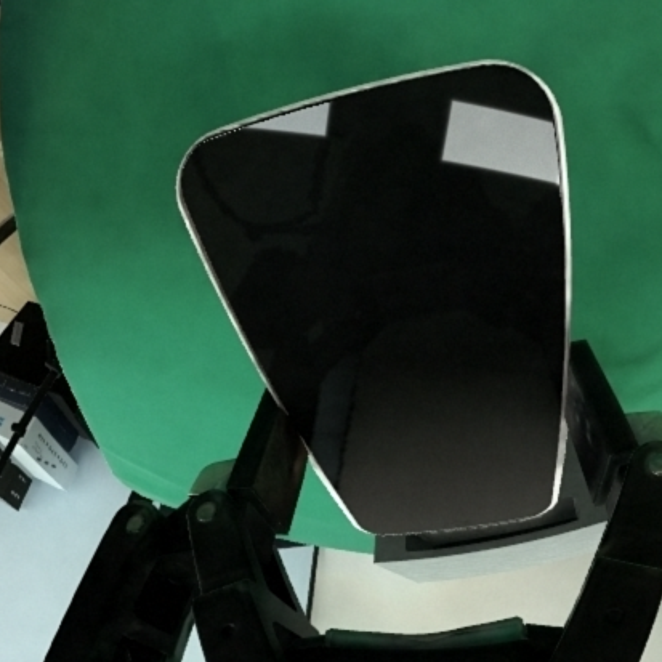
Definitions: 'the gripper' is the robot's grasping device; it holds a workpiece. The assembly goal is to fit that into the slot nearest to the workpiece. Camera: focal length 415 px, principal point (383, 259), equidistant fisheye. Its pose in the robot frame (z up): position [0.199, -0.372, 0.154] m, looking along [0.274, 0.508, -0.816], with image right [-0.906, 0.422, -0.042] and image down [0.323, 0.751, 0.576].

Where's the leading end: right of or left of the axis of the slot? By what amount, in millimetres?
left, 8.1 mm
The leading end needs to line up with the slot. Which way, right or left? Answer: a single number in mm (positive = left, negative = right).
-8.1
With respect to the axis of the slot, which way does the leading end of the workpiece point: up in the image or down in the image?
down
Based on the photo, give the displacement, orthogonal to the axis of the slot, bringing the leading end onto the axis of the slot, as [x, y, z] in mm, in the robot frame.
[-8.0, 0.0, -1.3]
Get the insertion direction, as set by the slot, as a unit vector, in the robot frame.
[0.00, 1.00, 0.00]
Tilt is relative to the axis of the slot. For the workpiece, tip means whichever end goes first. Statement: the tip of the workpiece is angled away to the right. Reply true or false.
false
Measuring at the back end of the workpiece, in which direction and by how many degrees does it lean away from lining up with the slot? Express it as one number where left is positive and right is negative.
-11°
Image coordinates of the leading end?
(457, 520)
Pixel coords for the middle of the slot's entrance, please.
(489, 527)
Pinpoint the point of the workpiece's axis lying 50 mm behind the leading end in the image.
(439, 450)
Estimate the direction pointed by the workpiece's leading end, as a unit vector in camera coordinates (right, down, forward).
[0.23, 0.86, 0.45]
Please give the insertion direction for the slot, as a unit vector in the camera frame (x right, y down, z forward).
[0.42, 0.75, 0.51]
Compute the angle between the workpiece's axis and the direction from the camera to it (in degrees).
26°
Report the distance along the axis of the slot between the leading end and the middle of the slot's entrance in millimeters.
21.8 mm
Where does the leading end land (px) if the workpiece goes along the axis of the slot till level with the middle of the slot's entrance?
(471, 533)
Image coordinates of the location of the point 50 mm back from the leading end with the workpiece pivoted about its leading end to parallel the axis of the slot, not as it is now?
(407, 472)
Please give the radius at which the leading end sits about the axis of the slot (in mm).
8.1 mm
